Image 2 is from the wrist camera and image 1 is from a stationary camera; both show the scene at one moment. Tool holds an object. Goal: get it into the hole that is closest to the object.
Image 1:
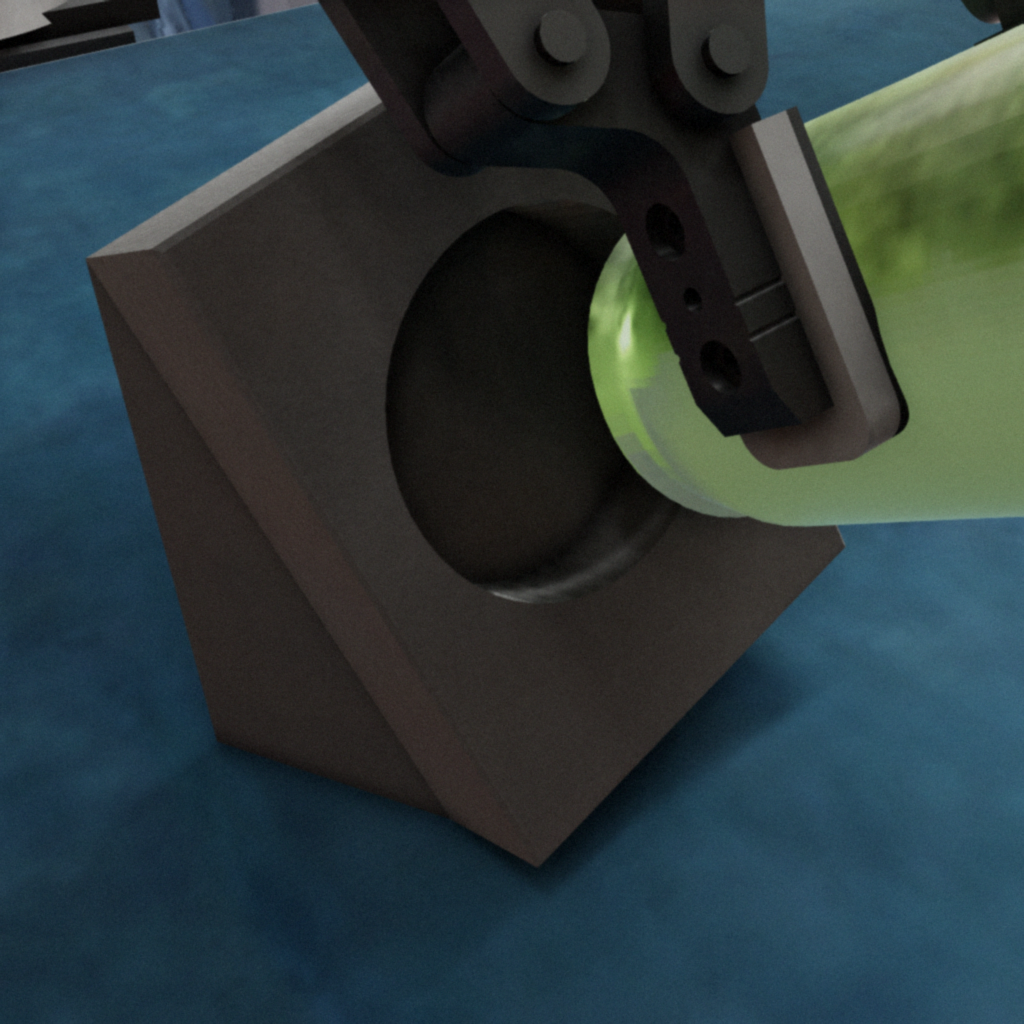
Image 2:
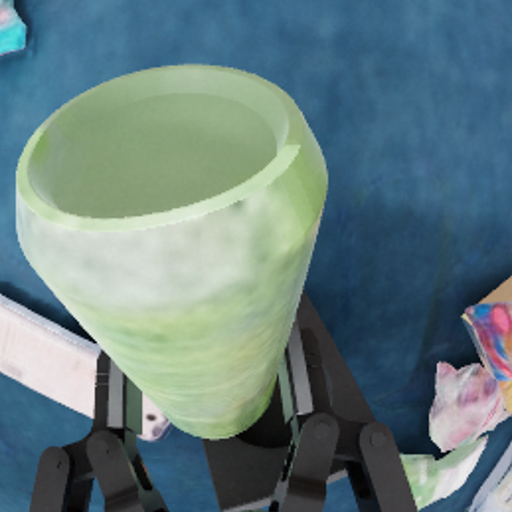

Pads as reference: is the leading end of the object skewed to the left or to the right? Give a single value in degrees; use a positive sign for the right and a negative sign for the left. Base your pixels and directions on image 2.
0

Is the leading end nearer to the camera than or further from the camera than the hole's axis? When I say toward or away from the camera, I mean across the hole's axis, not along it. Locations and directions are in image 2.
further

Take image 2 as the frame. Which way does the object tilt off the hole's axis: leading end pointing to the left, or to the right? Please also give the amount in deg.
left, 3°

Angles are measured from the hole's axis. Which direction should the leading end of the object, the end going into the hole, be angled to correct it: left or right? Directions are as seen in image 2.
right

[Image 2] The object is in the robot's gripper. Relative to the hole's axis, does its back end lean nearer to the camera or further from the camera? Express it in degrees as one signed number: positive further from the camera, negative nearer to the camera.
-11

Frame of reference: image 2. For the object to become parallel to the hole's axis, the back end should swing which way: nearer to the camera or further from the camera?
further
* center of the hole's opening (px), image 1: [560, 405]
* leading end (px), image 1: [727, 353]
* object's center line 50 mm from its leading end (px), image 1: [968, 298]
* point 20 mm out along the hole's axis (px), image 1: [648, 412]
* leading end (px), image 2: [216, 388]
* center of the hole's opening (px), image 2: [274, 391]
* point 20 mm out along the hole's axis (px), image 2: [273, 373]
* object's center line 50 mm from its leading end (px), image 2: [207, 352]
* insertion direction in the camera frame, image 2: [0.20, 0.70, 0.69]
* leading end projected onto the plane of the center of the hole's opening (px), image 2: [218, 394]
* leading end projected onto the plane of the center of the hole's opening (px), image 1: [696, 353]

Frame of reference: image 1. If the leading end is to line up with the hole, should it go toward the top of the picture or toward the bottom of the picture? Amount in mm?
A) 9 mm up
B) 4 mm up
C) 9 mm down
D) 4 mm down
C

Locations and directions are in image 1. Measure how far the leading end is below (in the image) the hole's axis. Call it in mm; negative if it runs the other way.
-9
